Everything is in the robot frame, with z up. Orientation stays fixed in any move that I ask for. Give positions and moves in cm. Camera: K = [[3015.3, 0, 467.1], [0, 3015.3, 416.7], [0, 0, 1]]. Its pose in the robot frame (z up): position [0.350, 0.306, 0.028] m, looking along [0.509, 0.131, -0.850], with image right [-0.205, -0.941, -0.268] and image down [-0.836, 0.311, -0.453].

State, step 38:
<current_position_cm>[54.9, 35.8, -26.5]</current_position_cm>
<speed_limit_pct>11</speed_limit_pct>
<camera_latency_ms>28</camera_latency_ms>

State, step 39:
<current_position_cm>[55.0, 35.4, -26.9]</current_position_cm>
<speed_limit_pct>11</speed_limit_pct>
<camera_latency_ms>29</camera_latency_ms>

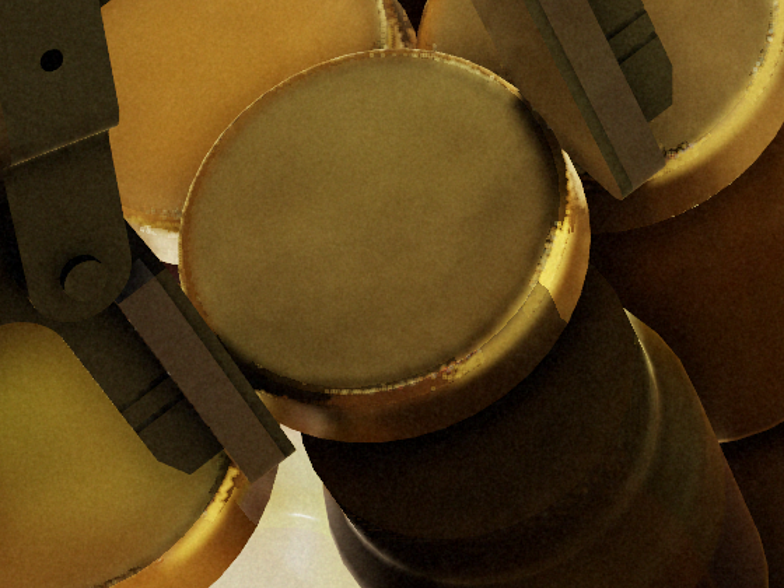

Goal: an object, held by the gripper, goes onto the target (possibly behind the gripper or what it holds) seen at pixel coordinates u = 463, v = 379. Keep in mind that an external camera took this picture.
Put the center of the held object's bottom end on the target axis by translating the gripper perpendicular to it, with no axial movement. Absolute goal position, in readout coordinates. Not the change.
[53.3, 34.9, -26.9]
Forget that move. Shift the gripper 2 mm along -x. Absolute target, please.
[54.8, 35.4, -26.9]
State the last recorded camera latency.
29 ms
